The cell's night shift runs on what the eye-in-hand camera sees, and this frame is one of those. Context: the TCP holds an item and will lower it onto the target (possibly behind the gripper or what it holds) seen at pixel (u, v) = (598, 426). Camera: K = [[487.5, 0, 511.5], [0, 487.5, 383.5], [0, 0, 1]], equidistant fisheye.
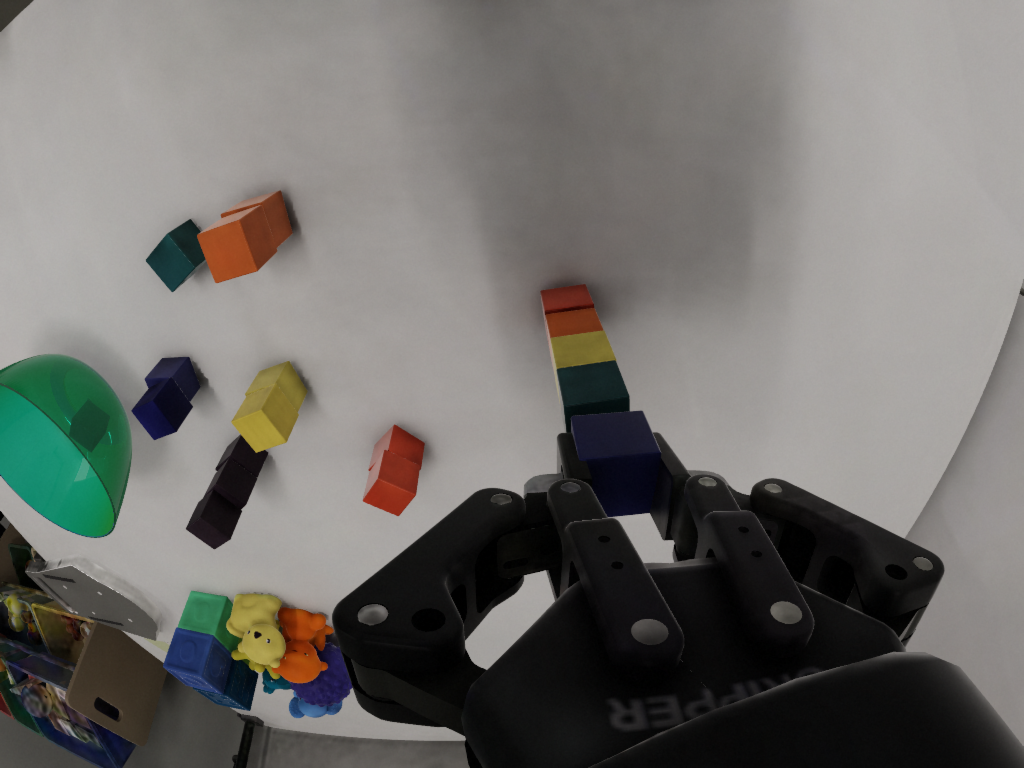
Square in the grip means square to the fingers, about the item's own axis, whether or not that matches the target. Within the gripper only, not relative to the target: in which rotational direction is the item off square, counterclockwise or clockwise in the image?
Counterclockwise
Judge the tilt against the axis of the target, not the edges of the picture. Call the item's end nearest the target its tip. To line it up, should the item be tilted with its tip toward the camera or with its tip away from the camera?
Tilt it 8° with its tip toward the camera.
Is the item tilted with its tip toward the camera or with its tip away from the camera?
It's tilted 8° with its tip away from the camera.
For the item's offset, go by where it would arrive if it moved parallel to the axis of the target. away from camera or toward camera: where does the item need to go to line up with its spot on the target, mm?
away from camera, 5.4 mm
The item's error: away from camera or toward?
Toward the camera.
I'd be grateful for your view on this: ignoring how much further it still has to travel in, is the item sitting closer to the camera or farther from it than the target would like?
closer
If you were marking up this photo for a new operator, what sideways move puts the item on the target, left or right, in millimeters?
Left, 1.4 mm
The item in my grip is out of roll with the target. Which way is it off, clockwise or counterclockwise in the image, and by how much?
Clockwise, by 4°.
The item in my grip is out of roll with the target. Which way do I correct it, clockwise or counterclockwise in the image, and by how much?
Counterclockwise, by 4°.
